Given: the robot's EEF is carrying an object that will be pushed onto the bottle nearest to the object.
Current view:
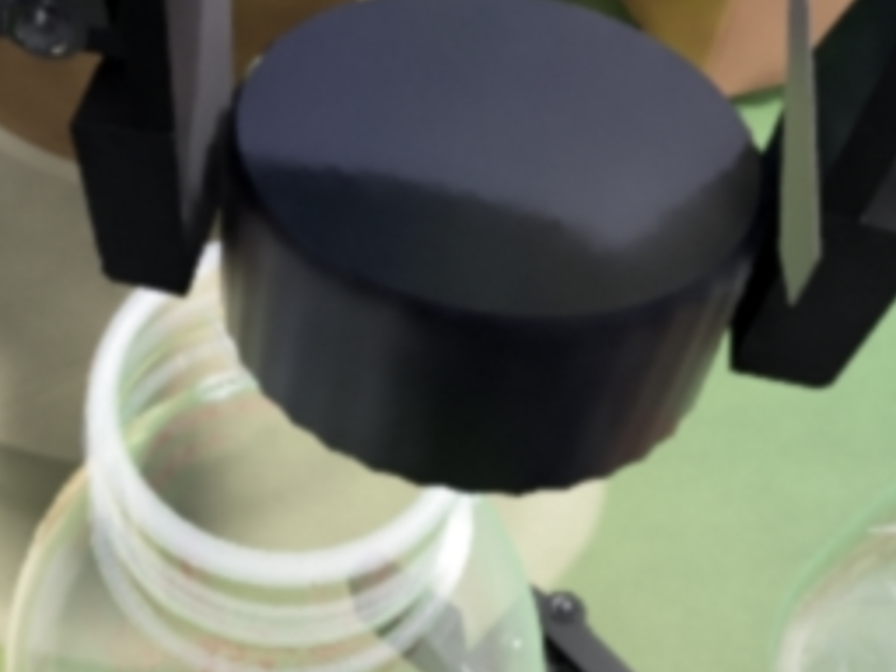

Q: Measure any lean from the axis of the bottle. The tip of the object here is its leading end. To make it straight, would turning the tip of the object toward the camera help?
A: No
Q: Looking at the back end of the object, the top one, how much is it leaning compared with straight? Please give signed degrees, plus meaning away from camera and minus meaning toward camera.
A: +10°
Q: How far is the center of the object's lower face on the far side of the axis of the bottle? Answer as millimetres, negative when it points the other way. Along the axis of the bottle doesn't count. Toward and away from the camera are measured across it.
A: +8
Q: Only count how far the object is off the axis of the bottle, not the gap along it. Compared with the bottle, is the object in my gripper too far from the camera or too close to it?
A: It's too far from the camera.
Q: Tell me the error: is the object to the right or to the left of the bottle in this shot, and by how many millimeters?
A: To the right, 14 millimeters
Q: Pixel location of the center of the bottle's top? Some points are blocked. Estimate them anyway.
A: [282, 384]
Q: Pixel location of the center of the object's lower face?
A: [460, 291]
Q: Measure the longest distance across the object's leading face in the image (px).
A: 498
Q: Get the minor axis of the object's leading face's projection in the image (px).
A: 348
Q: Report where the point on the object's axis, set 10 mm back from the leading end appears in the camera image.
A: [477, 203]
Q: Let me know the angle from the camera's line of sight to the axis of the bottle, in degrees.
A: 30
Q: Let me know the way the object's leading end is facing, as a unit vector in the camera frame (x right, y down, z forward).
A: [-0.01, 0.76, 0.65]
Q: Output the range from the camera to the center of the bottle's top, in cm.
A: 10.8 cm
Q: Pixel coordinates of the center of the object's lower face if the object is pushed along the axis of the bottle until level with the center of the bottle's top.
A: [452, 325]
